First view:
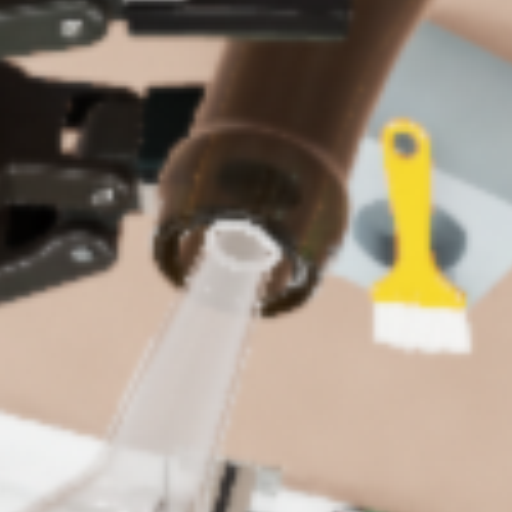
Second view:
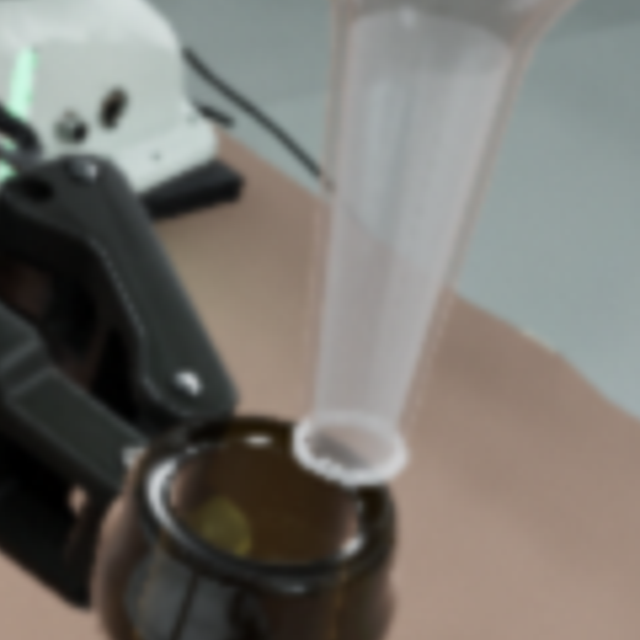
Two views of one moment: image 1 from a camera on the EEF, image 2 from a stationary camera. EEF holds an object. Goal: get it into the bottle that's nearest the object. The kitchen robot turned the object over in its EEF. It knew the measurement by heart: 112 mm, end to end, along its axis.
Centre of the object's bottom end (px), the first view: (243, 242)
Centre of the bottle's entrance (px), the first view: (233, 267)
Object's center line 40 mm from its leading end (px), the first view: (156, 460)
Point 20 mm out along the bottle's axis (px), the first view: (201, 366)
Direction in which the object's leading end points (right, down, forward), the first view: [0.24, -0.87, 0.43]
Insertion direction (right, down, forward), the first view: [0.18, -0.88, 0.45]
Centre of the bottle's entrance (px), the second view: (266, 495)
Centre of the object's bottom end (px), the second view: (348, 452)
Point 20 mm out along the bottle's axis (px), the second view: (307, 328)
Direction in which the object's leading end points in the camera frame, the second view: [-0.11, 0.72, 0.68]
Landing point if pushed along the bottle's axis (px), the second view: (342, 470)
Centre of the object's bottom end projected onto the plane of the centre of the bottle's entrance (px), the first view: (247, 231)
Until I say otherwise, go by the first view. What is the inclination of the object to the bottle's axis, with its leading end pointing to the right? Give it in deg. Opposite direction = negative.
3
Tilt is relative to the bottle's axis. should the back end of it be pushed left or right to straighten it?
right
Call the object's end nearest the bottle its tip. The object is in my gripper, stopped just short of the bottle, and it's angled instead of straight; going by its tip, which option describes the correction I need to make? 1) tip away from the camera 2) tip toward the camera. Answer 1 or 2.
1
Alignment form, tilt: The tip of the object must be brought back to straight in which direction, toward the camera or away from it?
The tip must be brought back 2° away from the camera.
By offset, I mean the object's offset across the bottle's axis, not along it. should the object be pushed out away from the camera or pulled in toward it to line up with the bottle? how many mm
pushed out away from the camera, 10.4 mm
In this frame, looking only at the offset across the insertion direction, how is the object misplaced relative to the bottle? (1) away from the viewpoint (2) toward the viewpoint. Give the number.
2
